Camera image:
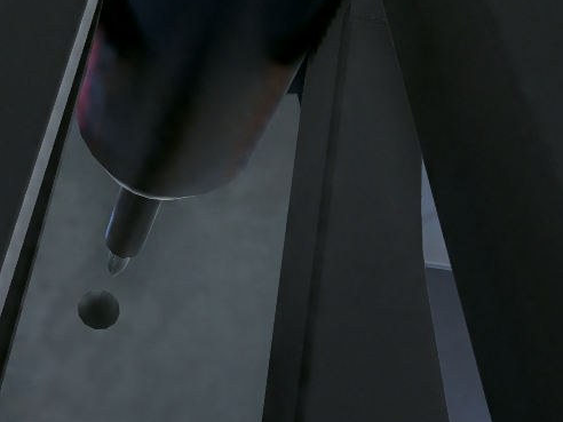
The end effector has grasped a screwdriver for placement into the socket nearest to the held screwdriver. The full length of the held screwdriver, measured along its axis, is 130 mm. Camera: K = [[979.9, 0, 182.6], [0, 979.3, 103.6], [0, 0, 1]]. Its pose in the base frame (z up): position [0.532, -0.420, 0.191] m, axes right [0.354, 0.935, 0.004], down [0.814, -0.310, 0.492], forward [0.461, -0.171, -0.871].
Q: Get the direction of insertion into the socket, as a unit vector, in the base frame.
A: [0.74, -0.51, -0.44]
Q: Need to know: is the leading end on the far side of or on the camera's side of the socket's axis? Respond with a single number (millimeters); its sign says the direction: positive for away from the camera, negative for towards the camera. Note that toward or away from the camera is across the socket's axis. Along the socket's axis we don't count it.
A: 0.1
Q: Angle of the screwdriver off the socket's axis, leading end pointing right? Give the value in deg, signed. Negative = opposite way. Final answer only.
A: 1
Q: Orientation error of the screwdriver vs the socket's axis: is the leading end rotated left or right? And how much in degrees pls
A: right, 1°
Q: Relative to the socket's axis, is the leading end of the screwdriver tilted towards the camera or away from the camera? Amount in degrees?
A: towards, 1°
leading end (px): (113, 273)
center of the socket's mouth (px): (98, 309)
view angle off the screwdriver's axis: 26°
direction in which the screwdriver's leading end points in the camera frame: [-0.21, 0.56, 0.80]
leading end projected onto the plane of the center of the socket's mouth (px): (99, 308)
